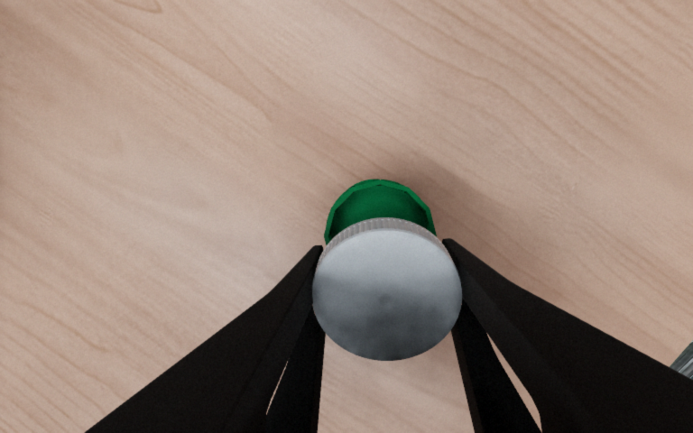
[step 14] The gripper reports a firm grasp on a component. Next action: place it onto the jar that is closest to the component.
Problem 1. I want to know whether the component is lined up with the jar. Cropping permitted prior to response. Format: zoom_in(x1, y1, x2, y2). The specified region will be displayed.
zoom_in(220, 93, 560, 433)
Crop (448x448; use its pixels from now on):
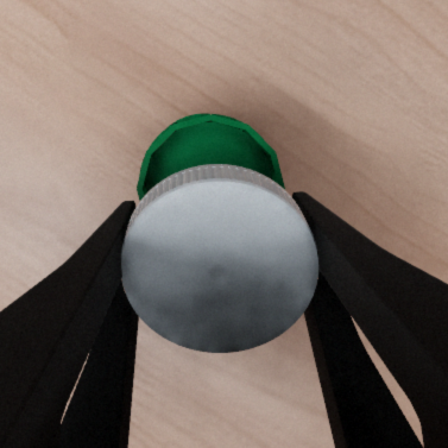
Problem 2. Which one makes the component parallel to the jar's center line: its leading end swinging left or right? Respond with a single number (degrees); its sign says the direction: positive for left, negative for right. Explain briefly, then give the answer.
Leading end at (216, 250)
10 mm back along its center line: (218, 275)
If it were straight, that would be at (219, 265)
The difference has a component of 0.5 px left
At about 4.99 px/mm, that's 0.5 / 4.99 = 0.1 mm
Its back end leans asin(0.1 / 10) = 1° that way, so its leading end points right
=> 1
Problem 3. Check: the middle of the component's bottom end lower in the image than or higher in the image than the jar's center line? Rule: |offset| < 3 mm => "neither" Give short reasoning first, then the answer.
Leading end at (216, 250), jar at (209, 189)
Gap along the axis ≈ 7.4 mm
Pushed straight on, it lands at (214, 241)
Its miss has a component of 52.4 px down in the image
Scale that way ≈ 4.1 px/mm
Offset = 52.4 / 4.1 = 12.8 mm
=> lower
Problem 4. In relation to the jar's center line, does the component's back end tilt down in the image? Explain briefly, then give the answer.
Leading end at (216, 250)
10 mm back along its center line: (218, 275)
If it were straight, that would be at (219, 265)
The difference has a component of 10.9 px down in the image
At about 4.84 px/mm, that's 10.9 / 4.84 = 2.3 mm
Its back end leans asin(2.3 / 10) = 13° that way, so its leading end points up in the image
=> yes
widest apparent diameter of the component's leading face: 184 px
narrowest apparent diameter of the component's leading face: 162 px
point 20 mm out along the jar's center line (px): (215, 205)
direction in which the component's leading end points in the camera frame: [0.06, -0.31, 0.95]
